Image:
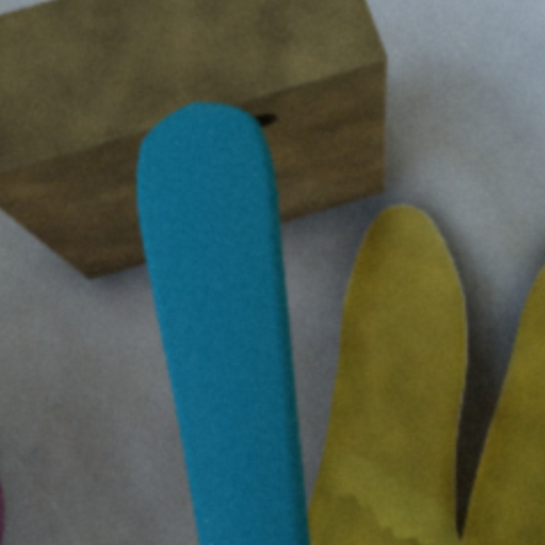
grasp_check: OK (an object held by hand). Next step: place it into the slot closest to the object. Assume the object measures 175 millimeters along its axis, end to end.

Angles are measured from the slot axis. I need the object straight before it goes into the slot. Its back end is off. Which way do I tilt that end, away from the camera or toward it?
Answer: Away from the camera.

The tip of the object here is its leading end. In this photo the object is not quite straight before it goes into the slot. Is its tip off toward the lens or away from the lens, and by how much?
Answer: Away from the lens, 14°

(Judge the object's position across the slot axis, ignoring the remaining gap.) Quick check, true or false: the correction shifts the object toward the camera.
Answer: False

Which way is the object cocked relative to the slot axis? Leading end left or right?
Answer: Right

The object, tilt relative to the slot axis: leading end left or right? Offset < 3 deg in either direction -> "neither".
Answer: Right
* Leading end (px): [195, 109]
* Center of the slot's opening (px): [217, 133]
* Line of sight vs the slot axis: 68 deg
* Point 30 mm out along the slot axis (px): [256, 284]
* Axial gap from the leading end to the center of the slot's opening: 2 mm
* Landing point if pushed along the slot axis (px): [193, 101]
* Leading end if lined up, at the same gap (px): [219, 141]
